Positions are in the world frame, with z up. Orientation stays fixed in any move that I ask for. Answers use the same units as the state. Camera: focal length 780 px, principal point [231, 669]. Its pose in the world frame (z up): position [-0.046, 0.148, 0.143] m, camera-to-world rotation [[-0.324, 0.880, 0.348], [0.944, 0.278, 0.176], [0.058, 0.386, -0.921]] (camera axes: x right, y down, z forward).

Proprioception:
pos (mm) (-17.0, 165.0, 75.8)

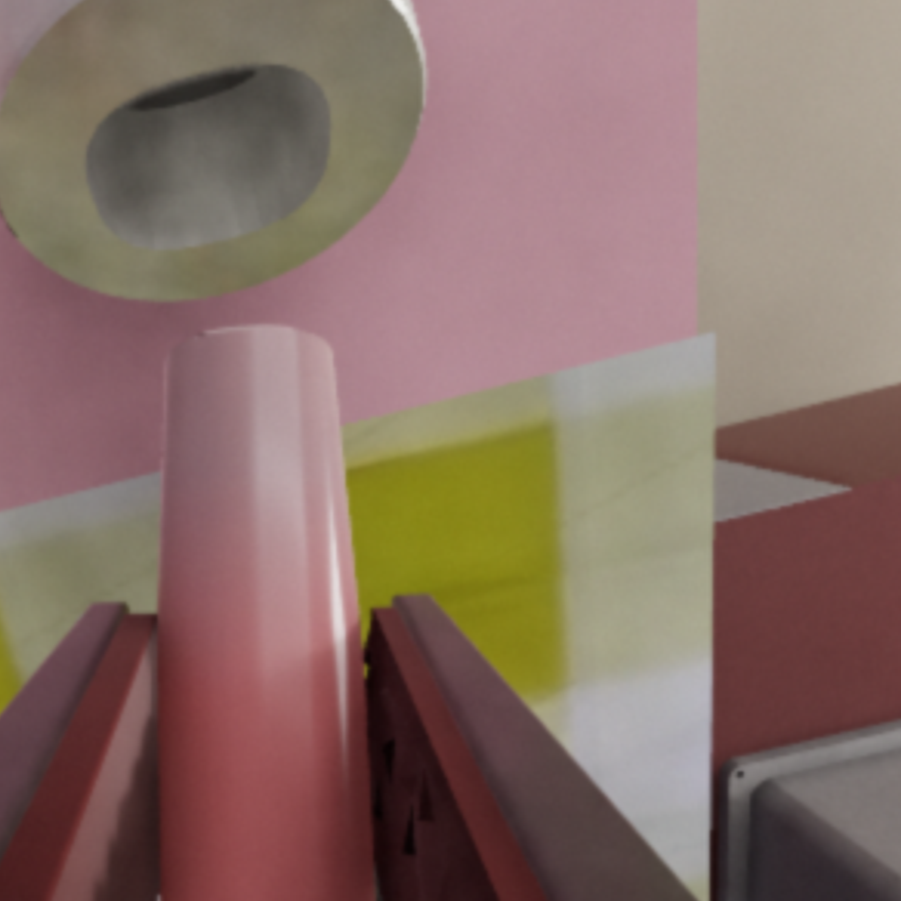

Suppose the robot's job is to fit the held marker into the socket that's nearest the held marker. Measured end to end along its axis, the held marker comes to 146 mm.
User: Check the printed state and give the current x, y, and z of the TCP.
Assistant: (-17.0, 165.0, 75.8)

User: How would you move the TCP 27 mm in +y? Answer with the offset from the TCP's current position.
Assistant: (0.0, 27.0, 0.0)
